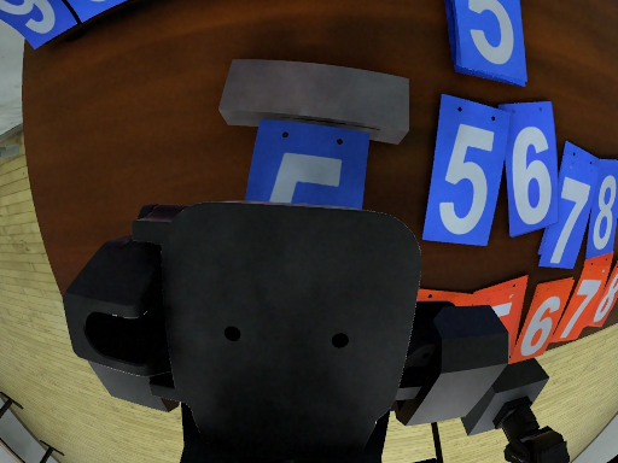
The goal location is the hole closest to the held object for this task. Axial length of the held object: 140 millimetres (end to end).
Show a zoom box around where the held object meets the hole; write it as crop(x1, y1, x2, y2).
crop(210, 70, 440, 300)
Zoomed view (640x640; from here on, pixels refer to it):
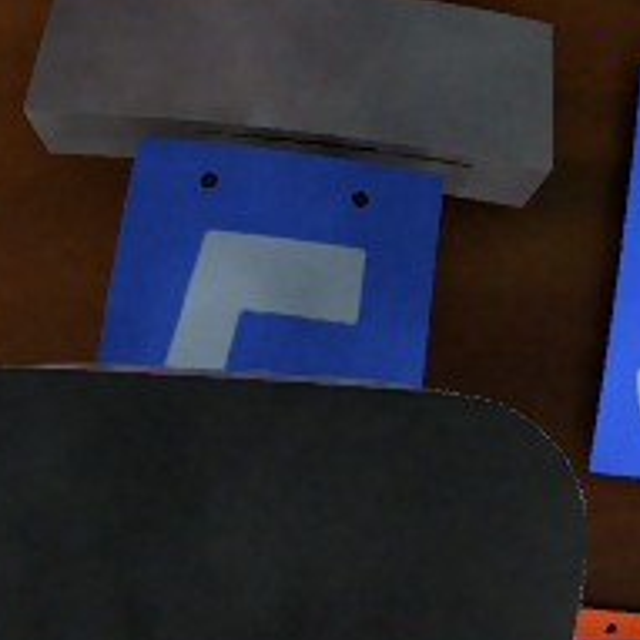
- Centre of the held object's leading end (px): [290, 148]
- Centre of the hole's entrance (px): [322, 143]
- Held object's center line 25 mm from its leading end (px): [279, 239]
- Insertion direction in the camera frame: [0.12, -0.99, 0.08]
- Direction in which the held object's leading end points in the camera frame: [0.11, -0.99, 0.09]
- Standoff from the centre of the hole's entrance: 4.0 mm
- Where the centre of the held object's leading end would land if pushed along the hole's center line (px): [292, 135]
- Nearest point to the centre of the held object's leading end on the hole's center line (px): [321, 157]
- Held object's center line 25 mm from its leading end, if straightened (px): [278, 239]
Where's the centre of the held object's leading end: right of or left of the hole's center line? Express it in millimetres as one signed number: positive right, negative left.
-8.1
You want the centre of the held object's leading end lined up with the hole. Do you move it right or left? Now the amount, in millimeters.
8.1 mm right
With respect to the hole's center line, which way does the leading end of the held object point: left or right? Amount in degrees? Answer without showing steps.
1° left
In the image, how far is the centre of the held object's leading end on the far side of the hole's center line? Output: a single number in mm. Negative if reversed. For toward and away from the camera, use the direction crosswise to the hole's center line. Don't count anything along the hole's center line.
-2.8
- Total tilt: 1°
